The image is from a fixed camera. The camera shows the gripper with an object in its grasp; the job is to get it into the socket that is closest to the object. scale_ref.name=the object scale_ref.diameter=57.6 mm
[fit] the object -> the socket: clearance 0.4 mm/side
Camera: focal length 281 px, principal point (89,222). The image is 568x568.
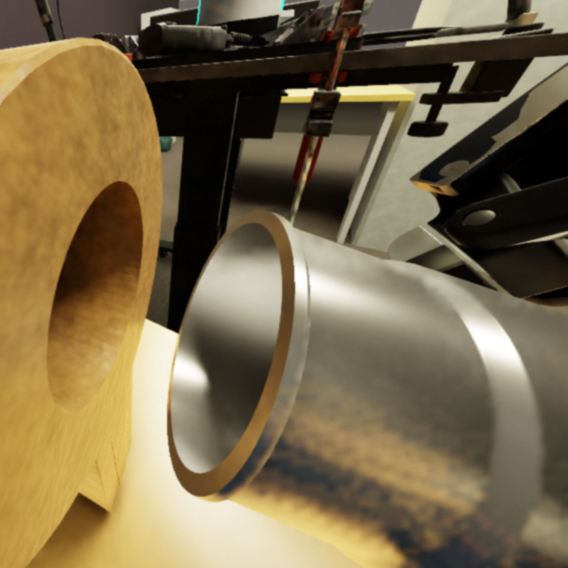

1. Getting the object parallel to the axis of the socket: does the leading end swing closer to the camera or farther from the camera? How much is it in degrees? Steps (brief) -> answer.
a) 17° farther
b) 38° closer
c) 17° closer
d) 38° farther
If it were straight, the object would be seen about 91° from end-on
It's seen about 108° from end-on
Its back end leans 108 - 91 = 17° farther from the camera, so its leading end points closer to the camera
So: a
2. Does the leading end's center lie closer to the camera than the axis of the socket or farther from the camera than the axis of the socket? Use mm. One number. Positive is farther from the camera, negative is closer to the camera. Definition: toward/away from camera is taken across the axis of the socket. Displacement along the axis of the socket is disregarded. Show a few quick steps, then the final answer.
Leading end at (211,330), socket at (110,290)
Gap along the axis ≈ 25.8 mm
Pushed straight in, it lands at (107,300)
Its miss has a component of 0.5 px closer to the camera
Scale that way ≈ 1.21 px/mm
Offset = 0.5 / 1.21 = 0.4 mm
So: -0.4
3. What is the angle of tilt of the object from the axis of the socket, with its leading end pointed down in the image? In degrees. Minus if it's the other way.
-6
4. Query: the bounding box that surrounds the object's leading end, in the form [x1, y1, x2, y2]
[166, 210, 294, 496]
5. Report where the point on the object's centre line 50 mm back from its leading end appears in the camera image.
(468,432)
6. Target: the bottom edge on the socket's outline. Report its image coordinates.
(80,408)
